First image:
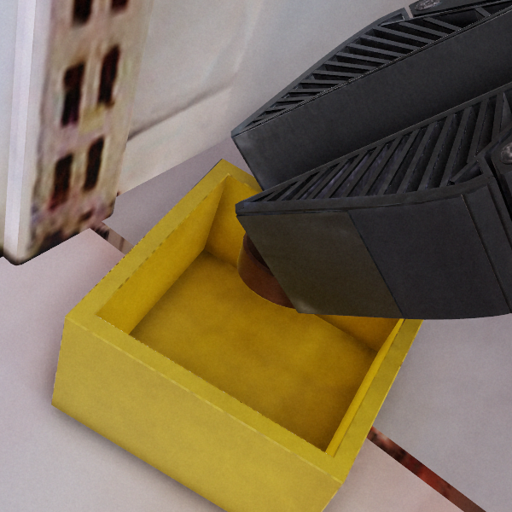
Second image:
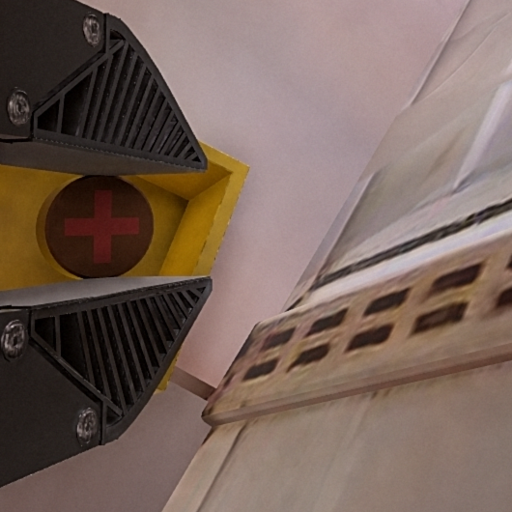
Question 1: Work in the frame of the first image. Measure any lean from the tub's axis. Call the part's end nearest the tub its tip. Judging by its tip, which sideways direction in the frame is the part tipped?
Right

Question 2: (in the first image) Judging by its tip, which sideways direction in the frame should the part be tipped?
Left

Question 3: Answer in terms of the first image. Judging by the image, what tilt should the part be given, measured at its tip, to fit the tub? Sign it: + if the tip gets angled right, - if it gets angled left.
-6°

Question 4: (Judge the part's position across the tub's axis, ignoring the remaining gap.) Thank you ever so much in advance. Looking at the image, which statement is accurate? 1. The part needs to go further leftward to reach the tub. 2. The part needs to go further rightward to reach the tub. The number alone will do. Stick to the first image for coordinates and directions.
1

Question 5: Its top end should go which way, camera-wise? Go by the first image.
Toward the camera.

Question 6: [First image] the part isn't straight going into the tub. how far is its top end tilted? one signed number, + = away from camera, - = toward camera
+12°

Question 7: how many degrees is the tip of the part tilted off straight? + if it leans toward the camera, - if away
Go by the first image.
+12°

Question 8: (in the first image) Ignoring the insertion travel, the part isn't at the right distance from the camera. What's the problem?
It's too far from the camera.
